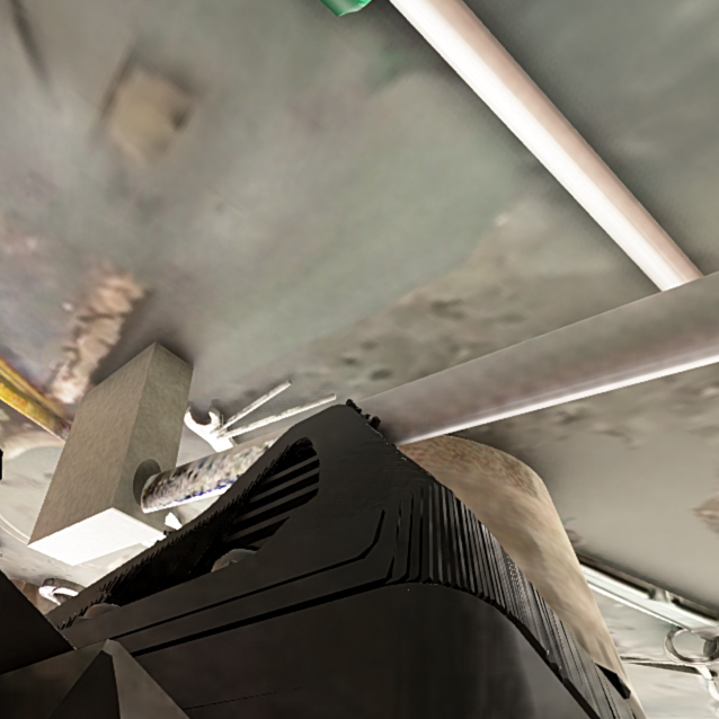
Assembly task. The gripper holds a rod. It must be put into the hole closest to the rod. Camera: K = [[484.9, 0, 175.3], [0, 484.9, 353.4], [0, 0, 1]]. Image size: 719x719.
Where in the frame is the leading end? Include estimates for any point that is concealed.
x=149, y=493
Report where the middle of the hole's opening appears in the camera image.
x=147, y=482
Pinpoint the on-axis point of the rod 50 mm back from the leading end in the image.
x=254, y=461
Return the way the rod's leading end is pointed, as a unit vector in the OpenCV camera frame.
[-0.58, 0.38, 0.72]
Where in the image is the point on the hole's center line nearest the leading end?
x=150, y=481
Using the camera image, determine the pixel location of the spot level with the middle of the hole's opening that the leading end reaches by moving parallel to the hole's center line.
x=146, y=495
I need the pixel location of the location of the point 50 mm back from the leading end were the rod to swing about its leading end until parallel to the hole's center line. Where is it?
x=261, y=444
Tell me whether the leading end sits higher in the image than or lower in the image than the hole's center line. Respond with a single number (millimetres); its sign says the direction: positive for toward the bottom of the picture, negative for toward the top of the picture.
3.7
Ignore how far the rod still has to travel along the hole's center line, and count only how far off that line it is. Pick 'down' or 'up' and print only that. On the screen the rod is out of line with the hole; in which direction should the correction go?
up
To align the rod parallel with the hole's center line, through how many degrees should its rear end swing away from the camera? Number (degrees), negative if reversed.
6
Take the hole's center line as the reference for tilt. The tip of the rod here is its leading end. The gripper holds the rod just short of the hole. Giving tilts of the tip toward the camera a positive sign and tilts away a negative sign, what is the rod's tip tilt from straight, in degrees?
-6°
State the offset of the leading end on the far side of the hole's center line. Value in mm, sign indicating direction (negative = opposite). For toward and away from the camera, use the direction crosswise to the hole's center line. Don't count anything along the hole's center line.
-2.5
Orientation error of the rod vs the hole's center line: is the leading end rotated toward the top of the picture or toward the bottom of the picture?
Up
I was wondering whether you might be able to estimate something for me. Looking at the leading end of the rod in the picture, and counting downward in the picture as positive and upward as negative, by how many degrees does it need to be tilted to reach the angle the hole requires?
+3°
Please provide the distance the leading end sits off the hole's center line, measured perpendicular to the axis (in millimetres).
4.4 mm
